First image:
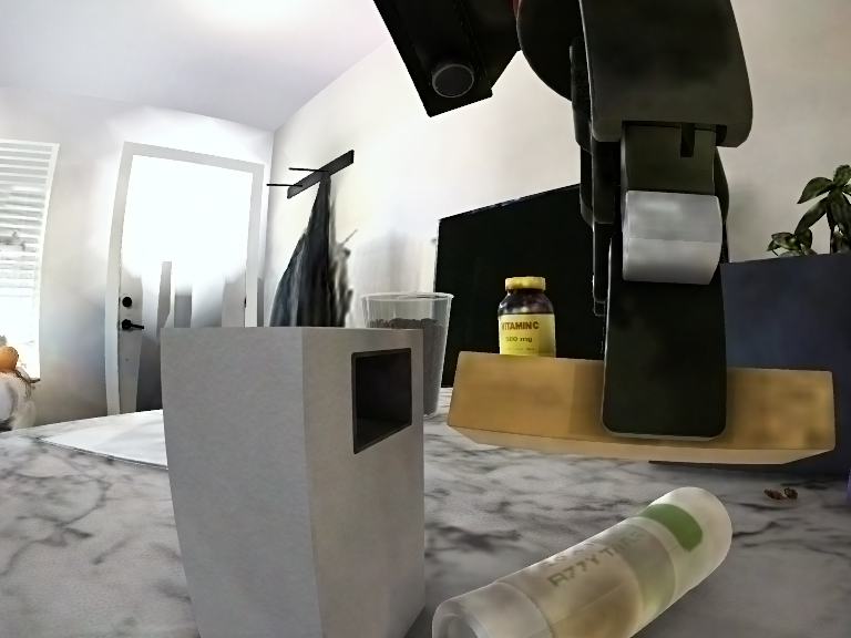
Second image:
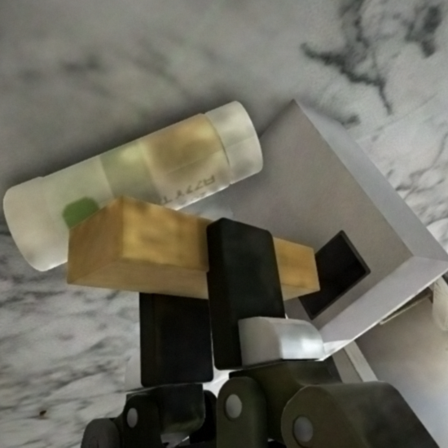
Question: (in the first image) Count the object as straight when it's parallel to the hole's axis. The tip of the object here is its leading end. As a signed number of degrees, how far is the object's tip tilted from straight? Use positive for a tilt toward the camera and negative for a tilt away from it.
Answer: -2°
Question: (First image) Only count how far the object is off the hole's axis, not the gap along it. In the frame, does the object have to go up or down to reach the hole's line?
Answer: It has to go up in the frame.
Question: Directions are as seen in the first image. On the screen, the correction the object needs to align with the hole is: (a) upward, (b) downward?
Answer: (a) upward
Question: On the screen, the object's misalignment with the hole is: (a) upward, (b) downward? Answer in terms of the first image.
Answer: (b) downward
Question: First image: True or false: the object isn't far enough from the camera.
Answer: False
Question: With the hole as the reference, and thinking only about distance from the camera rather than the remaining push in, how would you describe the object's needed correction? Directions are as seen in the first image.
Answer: Closer to the camera
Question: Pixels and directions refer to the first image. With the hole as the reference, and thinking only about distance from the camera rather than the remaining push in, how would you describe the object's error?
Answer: Further from the camera than the target
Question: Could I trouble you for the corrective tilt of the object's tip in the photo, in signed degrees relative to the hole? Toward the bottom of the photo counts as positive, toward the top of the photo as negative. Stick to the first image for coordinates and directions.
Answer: +4°
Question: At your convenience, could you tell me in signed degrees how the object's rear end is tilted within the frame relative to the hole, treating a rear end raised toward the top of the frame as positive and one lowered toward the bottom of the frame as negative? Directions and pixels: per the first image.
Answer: -4°
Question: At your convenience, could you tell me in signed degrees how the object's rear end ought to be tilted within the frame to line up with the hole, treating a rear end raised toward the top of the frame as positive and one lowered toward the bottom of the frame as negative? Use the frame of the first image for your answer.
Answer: +4°
